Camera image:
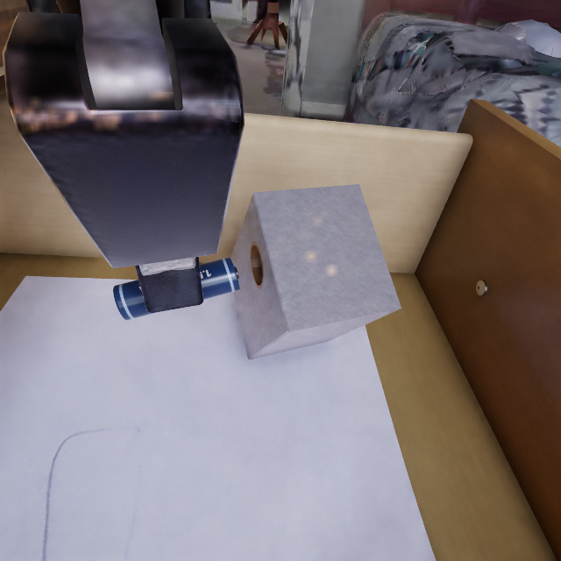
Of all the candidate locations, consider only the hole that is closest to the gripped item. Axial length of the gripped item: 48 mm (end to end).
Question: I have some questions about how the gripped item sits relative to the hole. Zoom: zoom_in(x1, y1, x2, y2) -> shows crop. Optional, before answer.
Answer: zoom_in(110, 180, 300, 370)
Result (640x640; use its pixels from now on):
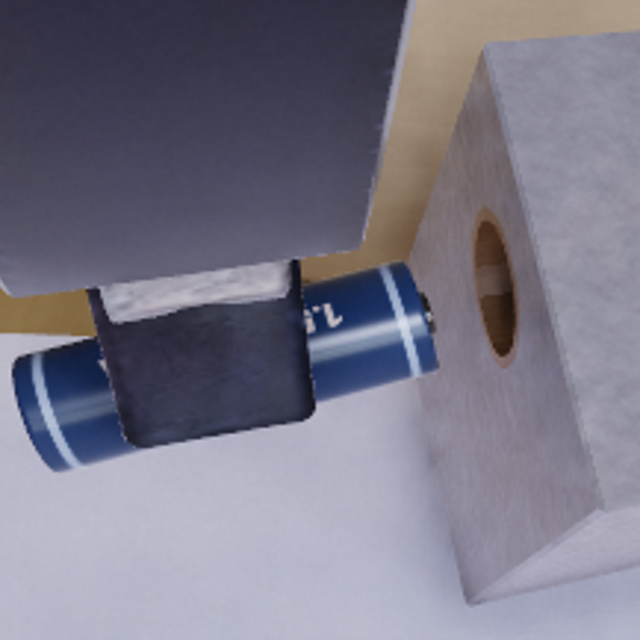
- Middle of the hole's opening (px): (494, 289)
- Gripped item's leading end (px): (431, 315)
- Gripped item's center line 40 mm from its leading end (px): (106, 403)
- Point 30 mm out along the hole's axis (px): (252, 324)
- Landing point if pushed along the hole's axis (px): (495, 305)
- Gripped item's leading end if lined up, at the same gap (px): (430, 298)
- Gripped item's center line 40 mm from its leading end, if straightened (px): (91, 365)
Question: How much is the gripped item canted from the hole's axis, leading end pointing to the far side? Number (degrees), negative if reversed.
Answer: -8.1
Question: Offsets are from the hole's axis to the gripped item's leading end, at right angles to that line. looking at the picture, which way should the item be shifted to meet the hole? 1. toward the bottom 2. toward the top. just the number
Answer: 2
